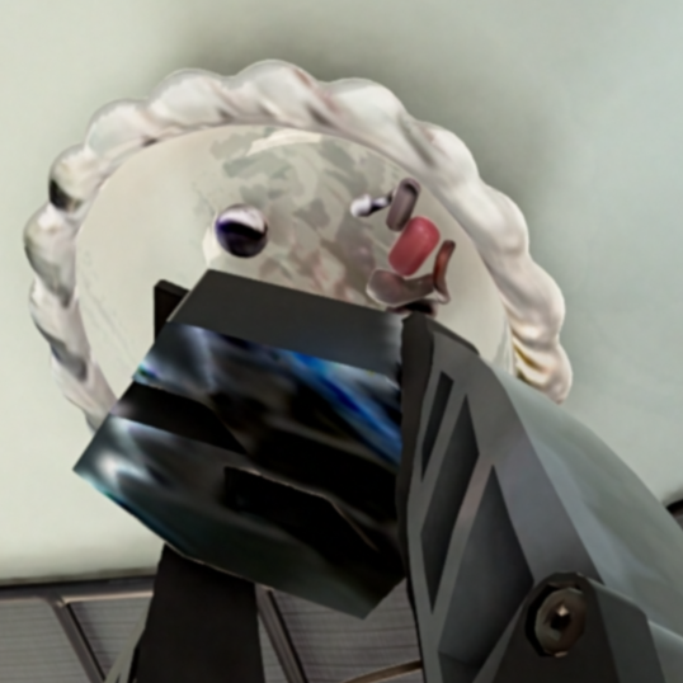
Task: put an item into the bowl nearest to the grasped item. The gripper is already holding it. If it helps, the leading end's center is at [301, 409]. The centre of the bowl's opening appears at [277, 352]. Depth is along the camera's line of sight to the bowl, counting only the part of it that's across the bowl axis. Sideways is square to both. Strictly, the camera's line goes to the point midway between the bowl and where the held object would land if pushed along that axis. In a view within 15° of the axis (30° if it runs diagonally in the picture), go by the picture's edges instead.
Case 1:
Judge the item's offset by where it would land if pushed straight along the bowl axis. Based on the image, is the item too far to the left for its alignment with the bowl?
No
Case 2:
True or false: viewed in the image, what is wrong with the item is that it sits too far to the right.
True
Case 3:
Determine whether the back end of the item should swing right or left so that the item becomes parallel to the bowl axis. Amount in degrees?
Left, 1 degree
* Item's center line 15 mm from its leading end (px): [270, 467]
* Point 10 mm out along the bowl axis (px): [256, 383]
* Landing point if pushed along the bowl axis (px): [323, 371]
